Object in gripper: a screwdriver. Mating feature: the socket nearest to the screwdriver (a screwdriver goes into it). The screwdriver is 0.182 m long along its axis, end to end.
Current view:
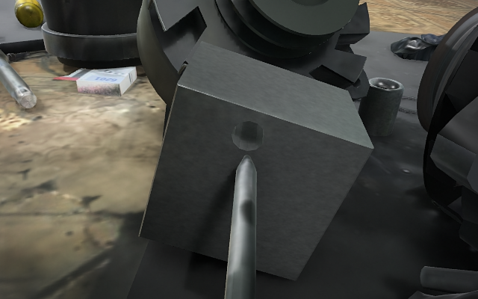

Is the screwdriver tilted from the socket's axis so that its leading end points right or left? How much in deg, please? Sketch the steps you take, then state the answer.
Leading end at (247, 157)
50 mm back along its center line: (241, 273)
If it were straight, that would be at (235, 276)
The difference has a component of 5.9 px right
At about 4.57 px/mm, that's 5.9 / 4.57 = 1.3 mm
Its back end leans asin(1.3 / 50) = 1° that way, so its leading end points left
Answer: Left, 1°
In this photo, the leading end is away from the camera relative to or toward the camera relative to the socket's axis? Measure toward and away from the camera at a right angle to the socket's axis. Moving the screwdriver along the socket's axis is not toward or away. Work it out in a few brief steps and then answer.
Leading end at (247, 157), socket at (248, 136)
Gap along the axis ≈ 5.7 mm
Pushed straight in, it lands at (247, 148)
Its miss has a component of 12.4 px away from the camera
Scale that way ≈ 2.57 px/mm
Offset = 12.4 / 2.57 = 4.8 mm
Answer: Away
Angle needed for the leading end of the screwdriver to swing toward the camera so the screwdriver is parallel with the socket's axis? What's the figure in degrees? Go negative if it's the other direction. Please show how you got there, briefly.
If it were straight, the screwdriver would be seen about 32° from end-on
It's seen about 30° from end-on
Its back end leans 32 - 30 = 2° toward the camera, so its leading end points away from the camera
Answer: 2
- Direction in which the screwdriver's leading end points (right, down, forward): [0.04, -0.49, 0.87]
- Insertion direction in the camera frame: [0.07, -0.50, 0.86]
